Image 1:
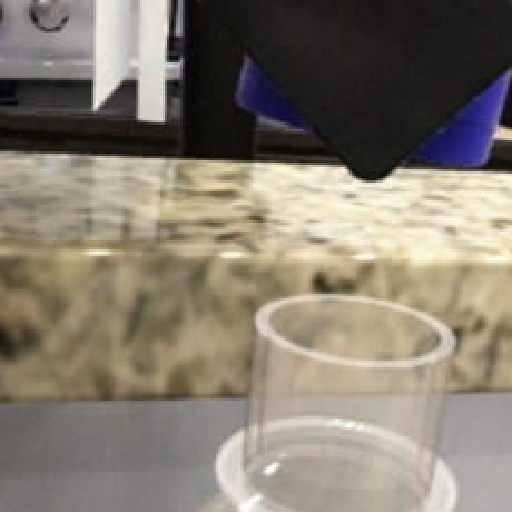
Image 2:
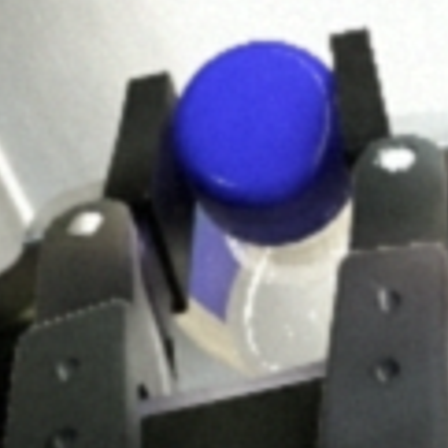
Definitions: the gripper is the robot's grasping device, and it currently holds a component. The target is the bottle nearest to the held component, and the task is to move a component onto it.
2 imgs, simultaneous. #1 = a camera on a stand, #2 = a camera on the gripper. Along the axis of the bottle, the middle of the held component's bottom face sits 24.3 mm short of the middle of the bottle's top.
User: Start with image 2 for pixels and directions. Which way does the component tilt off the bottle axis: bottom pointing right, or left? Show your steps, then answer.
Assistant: Bottom at (277, 160)
10 mm back along its center line: (267, 137)
If it were straight, that would be at (271, 145)
The difference has a component of 4.4 px left
At about 6.0 px/mm, that's 4.4 / 6.0 = 0.7 mm
Its top leans asin(0.7 / 10) = 4° that way, so its bottom points right
Final answer: right

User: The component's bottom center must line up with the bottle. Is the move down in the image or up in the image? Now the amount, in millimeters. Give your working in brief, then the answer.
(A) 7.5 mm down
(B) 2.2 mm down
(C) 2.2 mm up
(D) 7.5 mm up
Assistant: Bottom at (277, 160), bottle at (287, 181)
Gap along the axis ≈ 24.3 mm
Pushed straight on, it lands at (289, 193)
Its miss has a component of 11.5 px down in the image
Scale that way ≈ 5.19 px/mm
Offset = 11.5 / 5.19 = 2.2 mm
Final answer: C

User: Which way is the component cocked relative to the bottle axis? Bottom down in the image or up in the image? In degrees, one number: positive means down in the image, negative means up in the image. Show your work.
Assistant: Bottom at (277, 160)
10 mm back along its center line: (267, 137)
If it were straight, that would be at (271, 145)
The difference has a component of 7.6 px up in the image
At about 5.99 px/mm, that's 7.6 / 5.99 = 1.3 mm
Its top leans asin(1.3 / 10) = 7° that way, so its bottom points down in the image
Final answer: 7
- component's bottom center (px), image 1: (360, 131)
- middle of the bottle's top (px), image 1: (354, 327)
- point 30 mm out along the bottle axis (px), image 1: (385, 83)
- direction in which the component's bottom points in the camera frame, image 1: [-0.23, 0.92, 0.31]
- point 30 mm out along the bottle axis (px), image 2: (271, 139)
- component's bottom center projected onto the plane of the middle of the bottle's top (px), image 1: (336, 324)

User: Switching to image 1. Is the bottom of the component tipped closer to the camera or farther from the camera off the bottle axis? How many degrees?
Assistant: closer, 2°

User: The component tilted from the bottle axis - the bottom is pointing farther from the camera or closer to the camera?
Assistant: closer

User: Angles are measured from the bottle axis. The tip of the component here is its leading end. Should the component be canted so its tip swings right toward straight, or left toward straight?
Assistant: Right

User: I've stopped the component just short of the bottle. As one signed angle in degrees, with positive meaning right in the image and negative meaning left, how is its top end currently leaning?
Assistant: 8°
